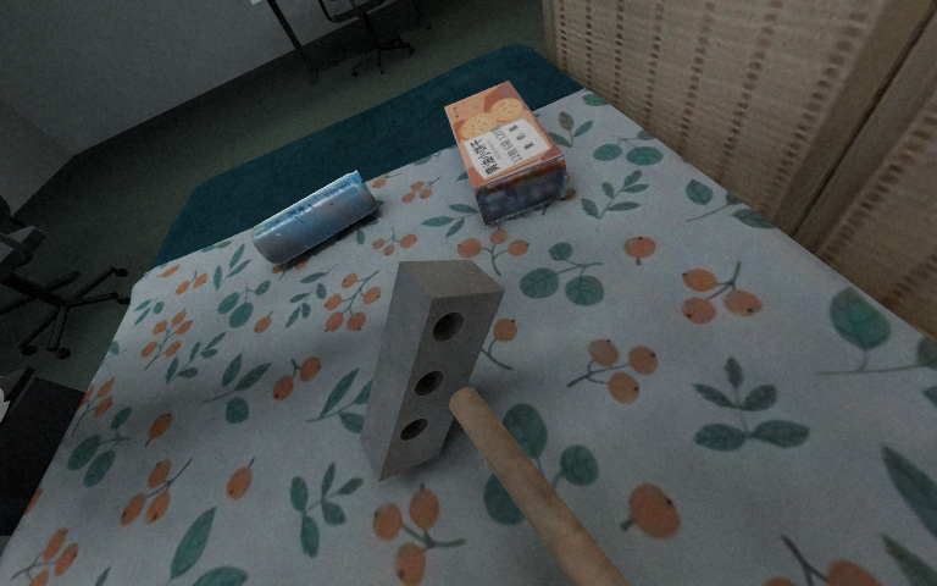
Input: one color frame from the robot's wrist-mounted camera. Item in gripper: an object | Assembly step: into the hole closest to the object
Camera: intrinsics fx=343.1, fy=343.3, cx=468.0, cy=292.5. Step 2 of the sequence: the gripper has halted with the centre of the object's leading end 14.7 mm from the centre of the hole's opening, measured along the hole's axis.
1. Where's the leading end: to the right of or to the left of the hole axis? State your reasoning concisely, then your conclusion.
Leading end at (458, 394), hole at (429, 383)
Gap along the axis ≈ 14.7 mm
Pushed straight in, it lands at (444, 375)
Its miss has a component of 17.0 px to the right
Scale that way ≈ 1.88 px/mm
Offset = 17.0 / 1.88 = 9.0 mm
Answer: Right

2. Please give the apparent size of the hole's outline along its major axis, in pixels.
34 px

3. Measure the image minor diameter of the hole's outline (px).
17 px

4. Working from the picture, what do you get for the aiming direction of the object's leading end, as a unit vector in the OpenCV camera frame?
[-0.56, -0.53, 0.64]

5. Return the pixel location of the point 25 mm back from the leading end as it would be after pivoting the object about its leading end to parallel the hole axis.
(487, 432)

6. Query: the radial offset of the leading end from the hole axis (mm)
9.4 mm
